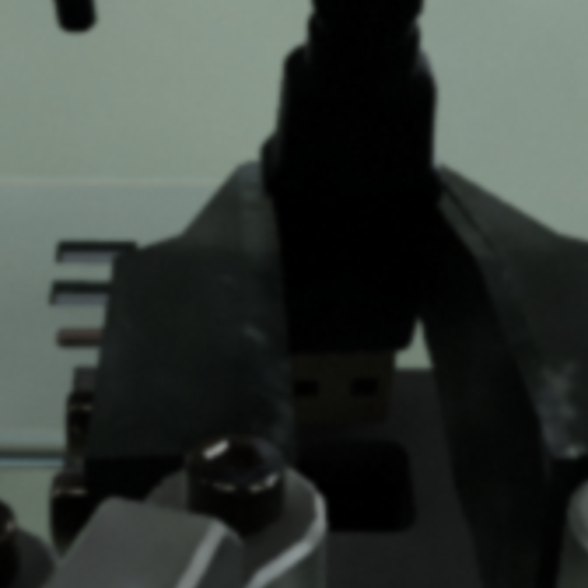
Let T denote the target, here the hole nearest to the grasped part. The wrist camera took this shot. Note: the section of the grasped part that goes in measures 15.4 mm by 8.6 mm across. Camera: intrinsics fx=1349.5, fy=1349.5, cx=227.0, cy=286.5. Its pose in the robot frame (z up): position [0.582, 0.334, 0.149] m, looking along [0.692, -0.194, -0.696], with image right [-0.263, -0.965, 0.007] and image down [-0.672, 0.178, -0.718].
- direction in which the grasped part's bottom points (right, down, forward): [-0.01, 0.71, 0.70]
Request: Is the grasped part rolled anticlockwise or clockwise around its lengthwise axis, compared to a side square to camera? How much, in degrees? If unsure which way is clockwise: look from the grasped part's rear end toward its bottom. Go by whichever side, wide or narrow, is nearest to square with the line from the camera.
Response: 9.8° anticlockwise
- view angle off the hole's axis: 37.8°
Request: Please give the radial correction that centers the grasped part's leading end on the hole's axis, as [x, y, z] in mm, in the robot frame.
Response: [-9.2, 3.9, 0.0]
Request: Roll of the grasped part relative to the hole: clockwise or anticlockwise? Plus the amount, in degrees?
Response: 2.9° anticlockwise
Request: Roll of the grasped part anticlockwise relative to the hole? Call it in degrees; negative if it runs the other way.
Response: 2.9
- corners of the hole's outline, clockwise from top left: (229, 438), (407, 439), (418, 532), (229, 531)
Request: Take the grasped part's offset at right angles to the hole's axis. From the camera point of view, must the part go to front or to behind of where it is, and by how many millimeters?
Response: To front, 10.0 mm
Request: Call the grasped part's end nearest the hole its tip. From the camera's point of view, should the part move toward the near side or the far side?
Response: Toward the near side.
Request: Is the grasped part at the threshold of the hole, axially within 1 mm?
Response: yes
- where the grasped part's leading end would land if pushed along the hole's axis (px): (328, 408)
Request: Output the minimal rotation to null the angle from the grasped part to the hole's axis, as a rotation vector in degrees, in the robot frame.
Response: [0, 0, 0]
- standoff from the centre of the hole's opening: 0.1 mm
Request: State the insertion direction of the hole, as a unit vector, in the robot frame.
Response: [0.00, 0.00, -1.00]
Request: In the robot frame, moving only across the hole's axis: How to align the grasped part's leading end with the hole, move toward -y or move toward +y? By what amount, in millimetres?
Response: 3.9 mm +y
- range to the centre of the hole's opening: 13.7 cm
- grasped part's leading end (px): (328, 408)
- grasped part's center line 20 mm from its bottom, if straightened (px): (341, 270)
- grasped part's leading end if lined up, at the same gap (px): (321, 483)
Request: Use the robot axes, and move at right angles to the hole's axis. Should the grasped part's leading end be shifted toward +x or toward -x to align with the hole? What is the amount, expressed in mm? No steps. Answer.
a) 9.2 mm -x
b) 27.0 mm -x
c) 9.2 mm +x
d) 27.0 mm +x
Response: a
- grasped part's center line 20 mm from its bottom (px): (341, 271)
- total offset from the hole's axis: 10.0 mm
